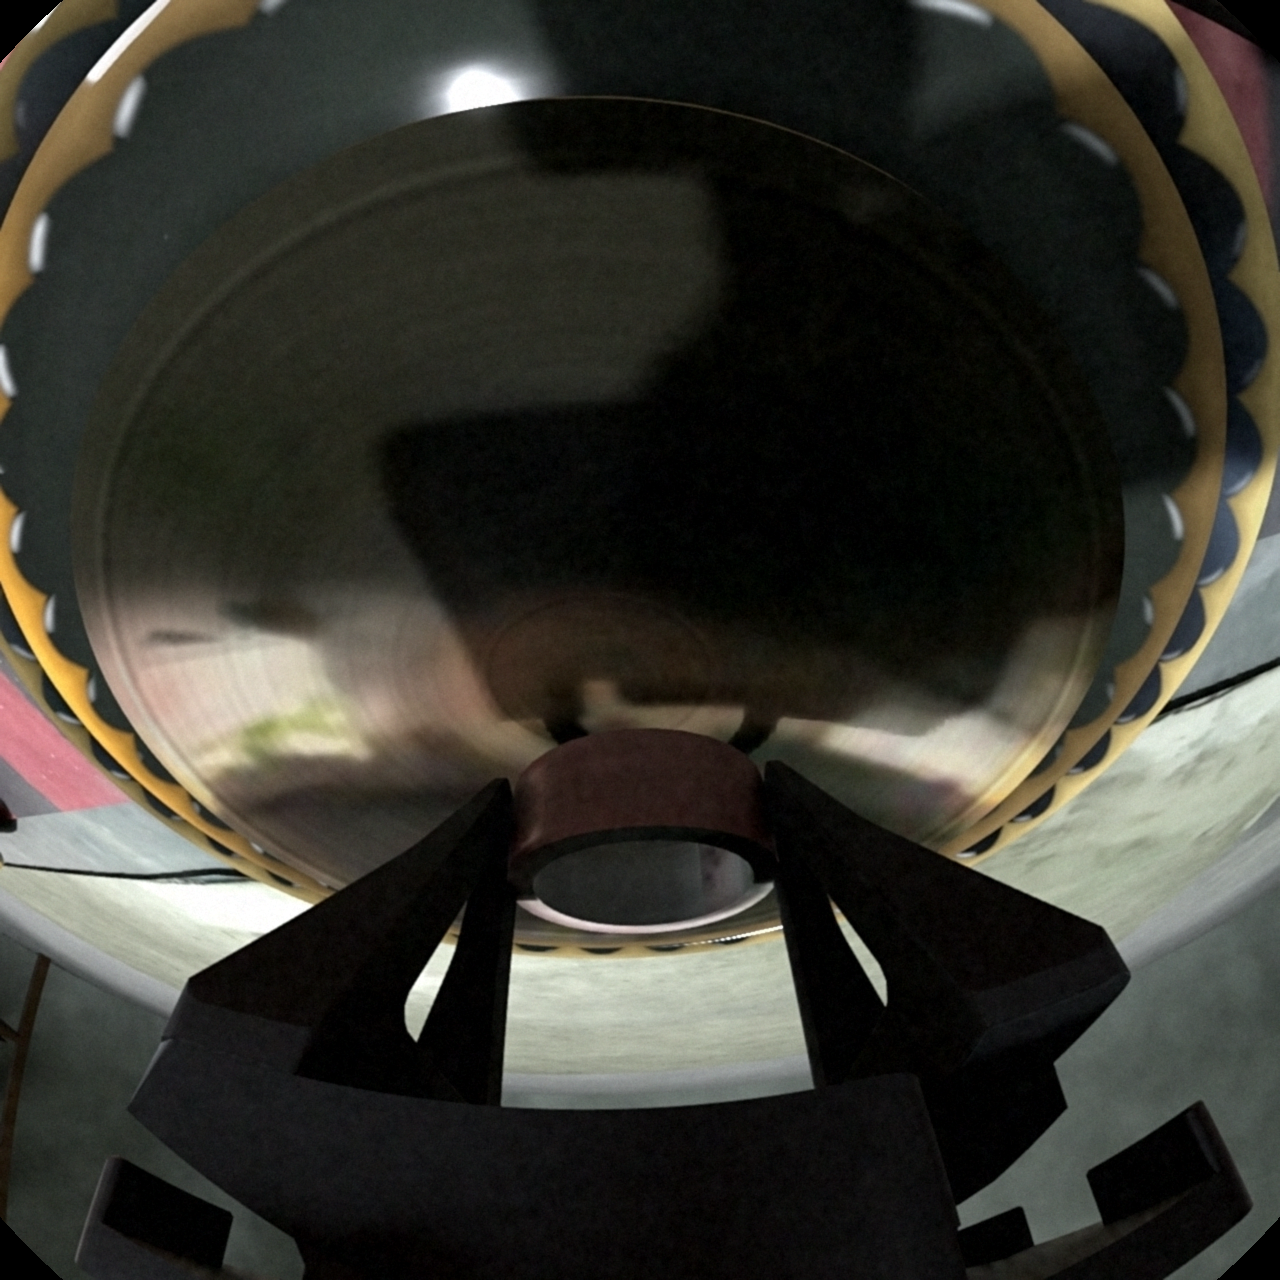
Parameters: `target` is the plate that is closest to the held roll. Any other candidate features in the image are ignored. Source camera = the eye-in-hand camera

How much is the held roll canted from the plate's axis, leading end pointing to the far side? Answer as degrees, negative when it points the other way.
1
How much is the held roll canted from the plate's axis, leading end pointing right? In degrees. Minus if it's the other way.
-1
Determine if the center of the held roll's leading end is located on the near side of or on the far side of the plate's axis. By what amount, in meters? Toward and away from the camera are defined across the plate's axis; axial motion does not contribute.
Far side, 0.0083 m
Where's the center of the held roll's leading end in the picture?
(639, 805)
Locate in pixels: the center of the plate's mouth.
(593, 782)
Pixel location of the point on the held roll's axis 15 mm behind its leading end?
(642, 869)
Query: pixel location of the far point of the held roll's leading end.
(637, 859)
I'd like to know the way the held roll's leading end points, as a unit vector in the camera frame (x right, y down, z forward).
[-0.04, -0.68, 0.73]
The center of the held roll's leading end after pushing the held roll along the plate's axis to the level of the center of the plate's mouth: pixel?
(639, 802)
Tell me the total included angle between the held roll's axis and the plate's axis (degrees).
1°
